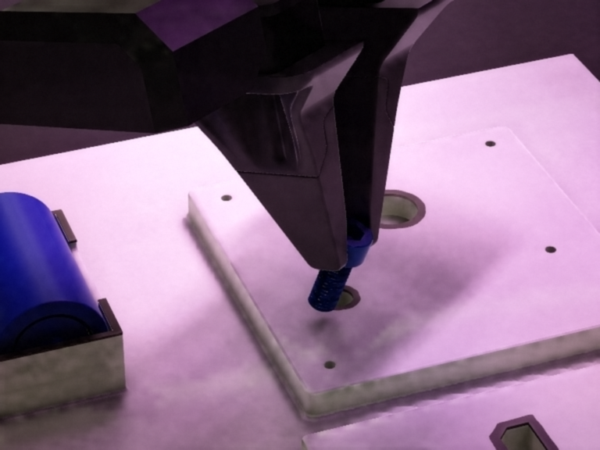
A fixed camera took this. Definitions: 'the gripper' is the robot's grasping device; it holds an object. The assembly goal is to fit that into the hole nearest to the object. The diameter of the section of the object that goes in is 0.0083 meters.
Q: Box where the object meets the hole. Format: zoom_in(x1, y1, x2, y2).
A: zoom_in(260, 210, 420, 370)
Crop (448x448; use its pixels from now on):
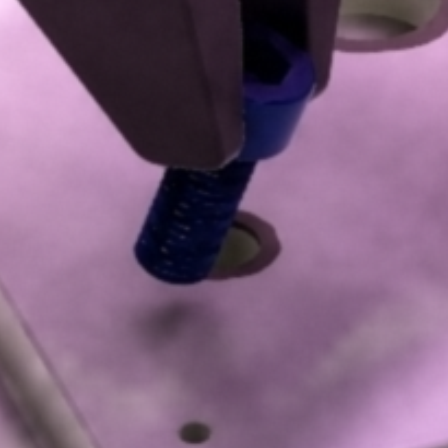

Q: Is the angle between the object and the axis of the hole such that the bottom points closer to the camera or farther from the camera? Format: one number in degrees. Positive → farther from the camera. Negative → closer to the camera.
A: 5.8

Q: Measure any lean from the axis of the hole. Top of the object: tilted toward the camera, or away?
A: Toward

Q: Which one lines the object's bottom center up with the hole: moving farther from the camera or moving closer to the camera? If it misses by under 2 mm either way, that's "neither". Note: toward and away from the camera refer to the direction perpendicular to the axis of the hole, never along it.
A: Farther

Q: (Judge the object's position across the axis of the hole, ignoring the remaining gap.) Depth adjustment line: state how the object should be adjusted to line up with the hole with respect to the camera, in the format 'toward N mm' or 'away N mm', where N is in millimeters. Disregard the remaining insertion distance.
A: away 9 mm

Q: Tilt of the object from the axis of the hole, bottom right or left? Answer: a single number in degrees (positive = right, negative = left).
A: -17.1

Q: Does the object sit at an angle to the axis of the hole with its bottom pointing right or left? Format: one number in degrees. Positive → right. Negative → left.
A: -17.1

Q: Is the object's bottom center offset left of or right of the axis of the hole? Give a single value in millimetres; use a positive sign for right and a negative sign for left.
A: -5

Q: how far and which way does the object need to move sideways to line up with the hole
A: 5 mm right

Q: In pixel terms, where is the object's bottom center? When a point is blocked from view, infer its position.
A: (172, 259)

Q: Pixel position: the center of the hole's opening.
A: (218, 243)

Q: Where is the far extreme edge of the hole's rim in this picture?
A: (218, 218)

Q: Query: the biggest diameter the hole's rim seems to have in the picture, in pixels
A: 84 px

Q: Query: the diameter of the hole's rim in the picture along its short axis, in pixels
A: 49 px

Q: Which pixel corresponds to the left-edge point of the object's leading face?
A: (133, 250)

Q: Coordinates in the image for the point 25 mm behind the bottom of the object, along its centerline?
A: (245, 83)

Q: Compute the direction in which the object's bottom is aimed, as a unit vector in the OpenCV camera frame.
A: [-0.29, 0.73, 0.62]

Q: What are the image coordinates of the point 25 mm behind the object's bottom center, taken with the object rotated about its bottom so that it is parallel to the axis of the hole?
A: (172, 59)

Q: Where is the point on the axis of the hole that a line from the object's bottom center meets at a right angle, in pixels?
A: (218, 208)

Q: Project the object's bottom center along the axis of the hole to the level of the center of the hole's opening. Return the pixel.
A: (172, 295)
